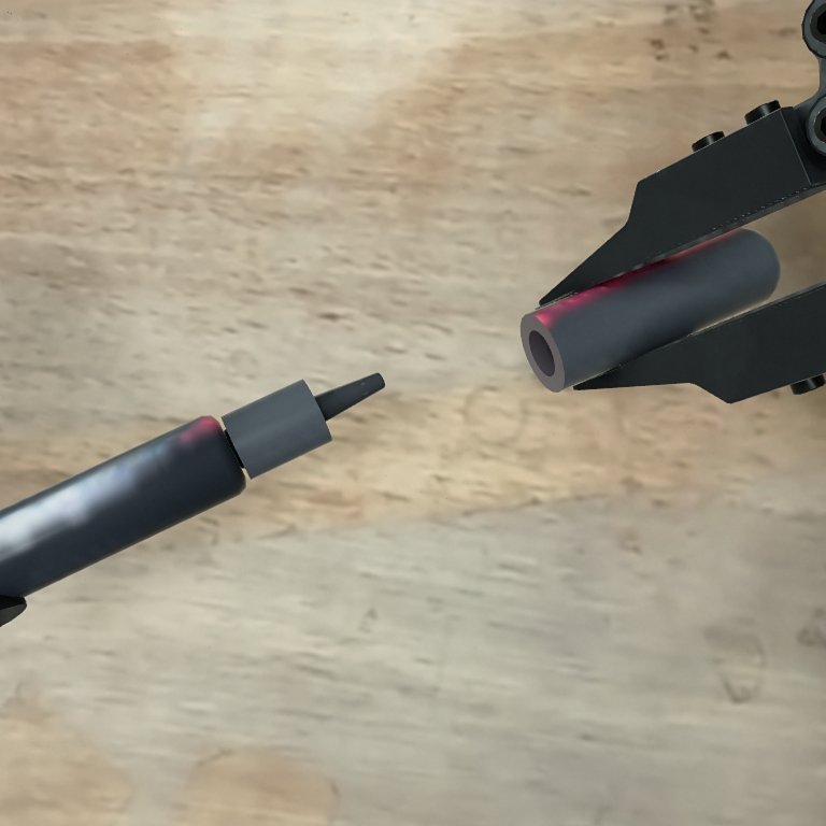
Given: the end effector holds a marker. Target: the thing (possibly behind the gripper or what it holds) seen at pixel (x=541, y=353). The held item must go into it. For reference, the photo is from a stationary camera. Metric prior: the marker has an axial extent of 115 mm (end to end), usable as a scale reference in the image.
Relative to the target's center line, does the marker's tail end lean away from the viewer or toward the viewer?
away
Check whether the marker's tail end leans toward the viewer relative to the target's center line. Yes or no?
no
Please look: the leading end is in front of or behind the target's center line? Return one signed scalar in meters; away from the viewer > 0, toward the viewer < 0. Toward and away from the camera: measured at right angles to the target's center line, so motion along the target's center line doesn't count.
-0.0023
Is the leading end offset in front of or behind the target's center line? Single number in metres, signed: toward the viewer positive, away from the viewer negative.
0.0023
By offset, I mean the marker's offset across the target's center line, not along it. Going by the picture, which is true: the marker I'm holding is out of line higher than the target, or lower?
higher
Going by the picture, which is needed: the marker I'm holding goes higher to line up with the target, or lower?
lower
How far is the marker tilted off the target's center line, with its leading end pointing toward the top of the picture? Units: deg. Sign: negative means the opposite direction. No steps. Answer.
3
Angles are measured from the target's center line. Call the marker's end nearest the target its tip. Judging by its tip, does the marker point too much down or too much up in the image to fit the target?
up
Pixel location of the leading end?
(382, 379)
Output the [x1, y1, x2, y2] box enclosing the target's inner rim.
[528, 330, 554, 376]
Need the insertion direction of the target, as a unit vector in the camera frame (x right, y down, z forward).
[0.89, -0.38, 0.24]
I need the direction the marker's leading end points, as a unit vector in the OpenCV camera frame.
[0.89, -0.43, 0.17]
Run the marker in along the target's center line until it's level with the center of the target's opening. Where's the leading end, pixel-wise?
(531, 317)
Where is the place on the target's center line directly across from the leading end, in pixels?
(394, 416)
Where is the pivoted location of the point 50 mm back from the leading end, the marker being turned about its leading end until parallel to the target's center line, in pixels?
(99, 496)
